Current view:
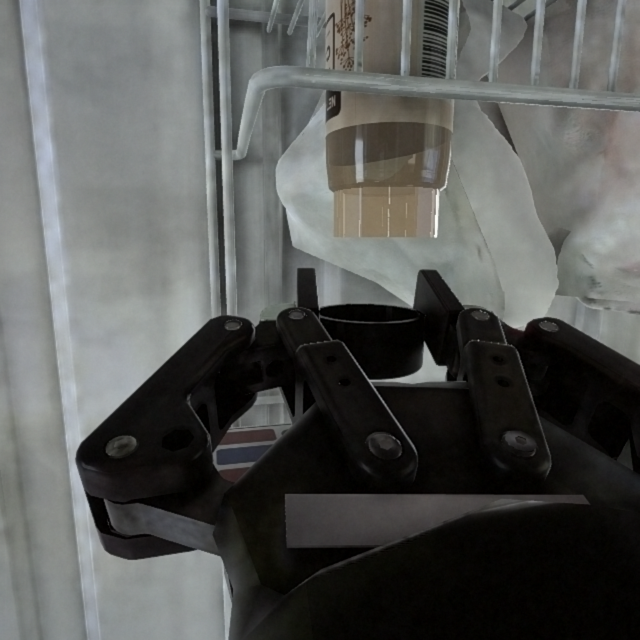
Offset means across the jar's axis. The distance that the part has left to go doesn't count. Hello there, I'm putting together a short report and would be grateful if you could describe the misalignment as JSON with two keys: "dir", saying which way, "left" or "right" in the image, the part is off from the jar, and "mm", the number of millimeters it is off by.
{"dir": "left", "mm": 5.4}

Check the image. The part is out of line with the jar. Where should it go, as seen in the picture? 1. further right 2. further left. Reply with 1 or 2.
1

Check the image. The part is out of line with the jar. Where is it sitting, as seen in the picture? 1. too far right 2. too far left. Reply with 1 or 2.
2
